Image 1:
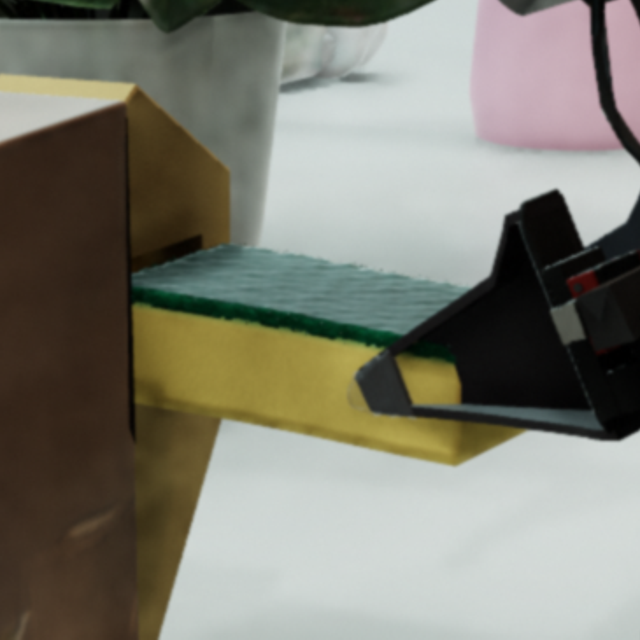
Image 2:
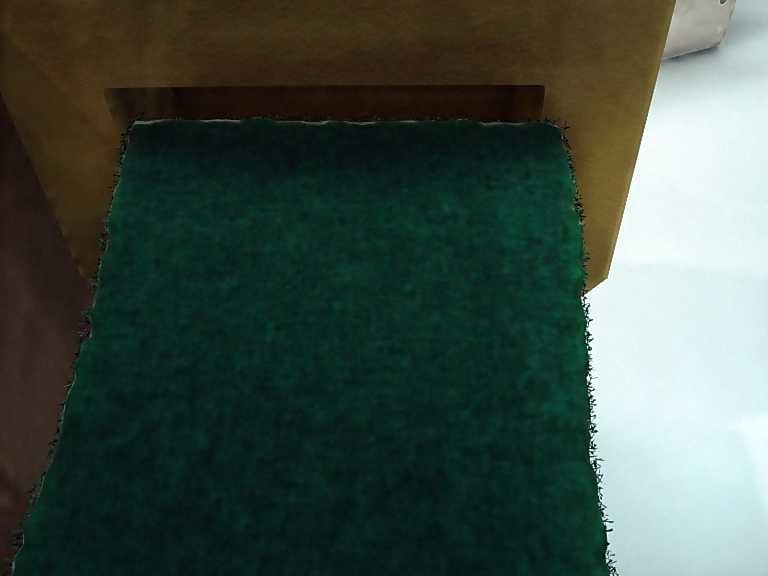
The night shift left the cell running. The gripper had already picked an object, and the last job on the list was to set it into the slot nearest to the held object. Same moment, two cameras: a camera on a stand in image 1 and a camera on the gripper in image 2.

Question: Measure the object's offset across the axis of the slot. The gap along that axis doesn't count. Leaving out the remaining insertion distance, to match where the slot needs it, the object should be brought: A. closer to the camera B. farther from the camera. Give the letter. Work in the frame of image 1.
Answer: A
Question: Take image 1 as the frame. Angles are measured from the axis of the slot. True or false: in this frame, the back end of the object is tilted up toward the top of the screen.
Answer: False
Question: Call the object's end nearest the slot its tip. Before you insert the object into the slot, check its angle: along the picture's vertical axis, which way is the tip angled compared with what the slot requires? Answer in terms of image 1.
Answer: Up
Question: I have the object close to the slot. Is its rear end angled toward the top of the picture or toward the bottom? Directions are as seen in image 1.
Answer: Bottom
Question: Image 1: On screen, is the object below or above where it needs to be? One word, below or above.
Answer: above
